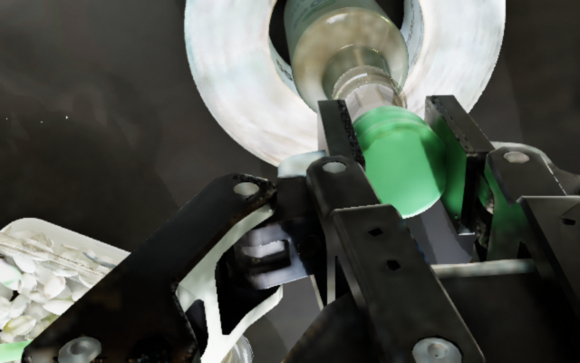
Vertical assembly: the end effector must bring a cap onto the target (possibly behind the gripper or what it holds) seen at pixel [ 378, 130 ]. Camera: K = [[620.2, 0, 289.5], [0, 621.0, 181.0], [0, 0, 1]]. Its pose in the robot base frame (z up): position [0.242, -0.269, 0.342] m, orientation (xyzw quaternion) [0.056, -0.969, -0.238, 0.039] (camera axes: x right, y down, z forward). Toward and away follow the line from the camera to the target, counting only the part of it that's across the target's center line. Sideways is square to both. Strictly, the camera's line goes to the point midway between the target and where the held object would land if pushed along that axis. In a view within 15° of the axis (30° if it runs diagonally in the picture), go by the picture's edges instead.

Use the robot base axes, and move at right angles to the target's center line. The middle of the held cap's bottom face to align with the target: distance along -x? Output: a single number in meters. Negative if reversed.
+0.004
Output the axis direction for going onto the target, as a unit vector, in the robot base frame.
[0.00, 0.00, -1.00]
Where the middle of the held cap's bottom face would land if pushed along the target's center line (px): (370, 113)
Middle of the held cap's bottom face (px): (386, 150)
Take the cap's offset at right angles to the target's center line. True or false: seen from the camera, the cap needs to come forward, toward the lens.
False
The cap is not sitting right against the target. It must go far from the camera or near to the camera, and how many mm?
Far from the camera, by 7 mm.
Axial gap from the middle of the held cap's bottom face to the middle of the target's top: 0.027 m
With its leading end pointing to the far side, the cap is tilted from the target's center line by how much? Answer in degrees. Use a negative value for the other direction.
+5.8
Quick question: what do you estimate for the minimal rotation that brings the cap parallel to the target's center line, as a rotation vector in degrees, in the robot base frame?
[-7, -1, 0]
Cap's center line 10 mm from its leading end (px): (393, 162)
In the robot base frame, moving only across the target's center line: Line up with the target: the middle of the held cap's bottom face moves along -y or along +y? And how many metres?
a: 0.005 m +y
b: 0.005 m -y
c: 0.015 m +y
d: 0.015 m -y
a
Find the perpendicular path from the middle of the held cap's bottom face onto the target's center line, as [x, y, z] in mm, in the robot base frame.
[-3.9, 5.4, 0.0]
